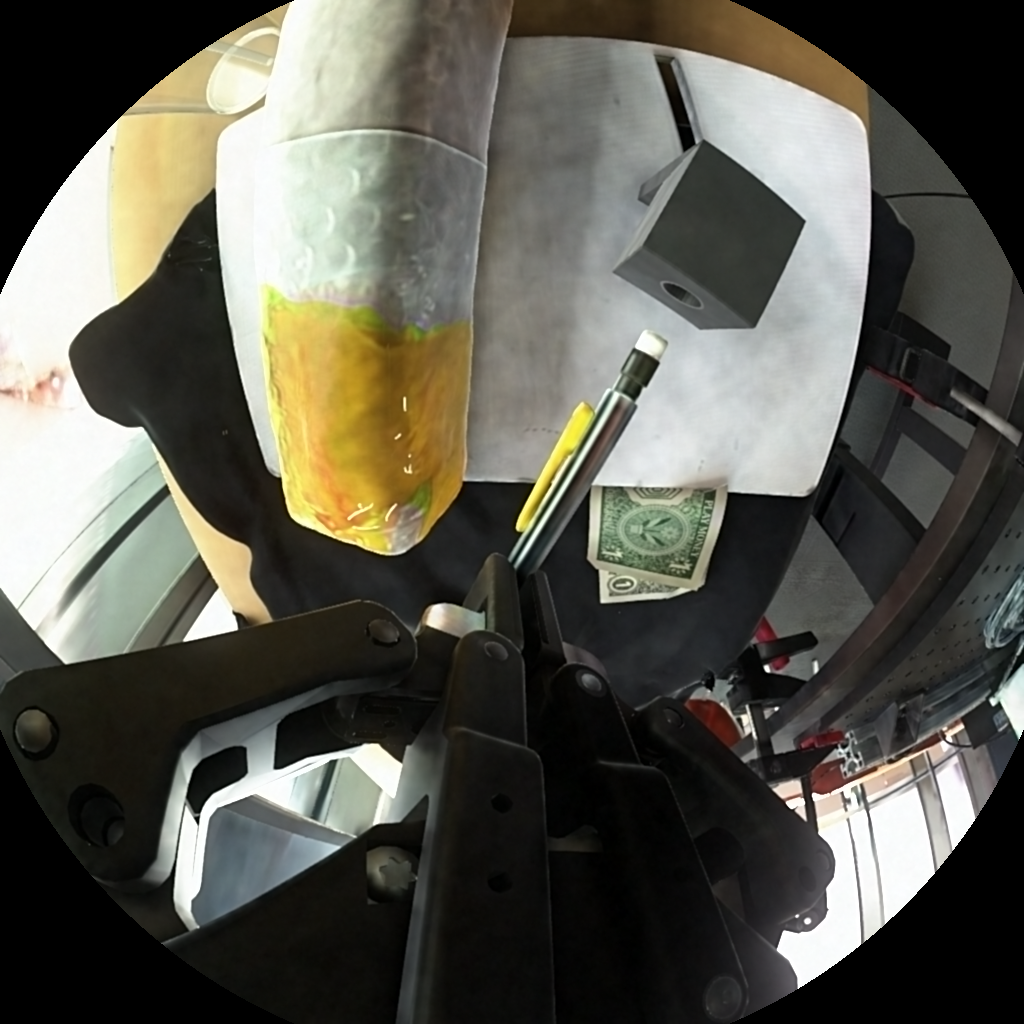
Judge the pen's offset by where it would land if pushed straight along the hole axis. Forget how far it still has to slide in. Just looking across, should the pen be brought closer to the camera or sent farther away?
farther away
